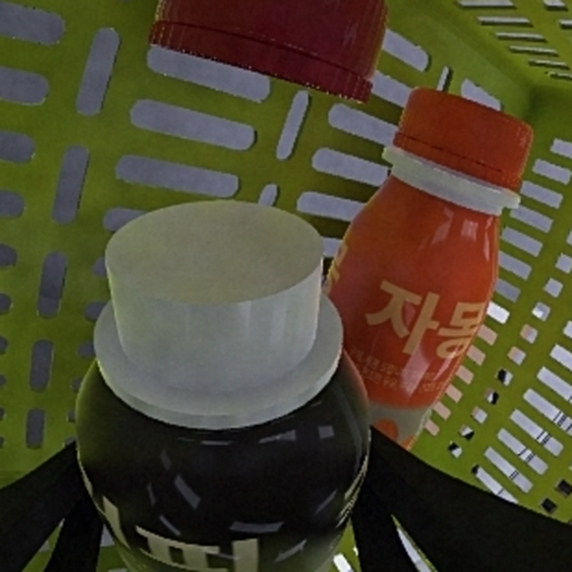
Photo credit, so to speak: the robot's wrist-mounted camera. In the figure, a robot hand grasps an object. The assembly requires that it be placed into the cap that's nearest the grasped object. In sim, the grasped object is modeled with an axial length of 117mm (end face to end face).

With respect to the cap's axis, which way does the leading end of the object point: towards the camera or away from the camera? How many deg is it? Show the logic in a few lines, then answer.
If it were straight, the object would be seen about 111° from end-on
It's seen about 117° from end-on
Its rear end leans 117 - 111 = 6° away from the camera, so its leading end points towards the camera
Answer: towards, 6 deg
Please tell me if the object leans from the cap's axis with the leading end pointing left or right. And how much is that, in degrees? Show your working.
Leading end at (214, 241)
50 mm back along its center line: (223, 443)
If it were straight, that would be at (158, 454)
The difference has a component of 61.9 px right
At about 4.67 px/mm, that's 61.9 / 4.67 = 13.3 mm
Its rear end leans asin(13.3 / 50) = 15° that way, so its leading end points left
Answer: left, 15 deg
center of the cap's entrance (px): (257, 71)
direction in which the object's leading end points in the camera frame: [-0.01, -0.92, -0.40]
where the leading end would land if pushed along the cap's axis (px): (261, 71)
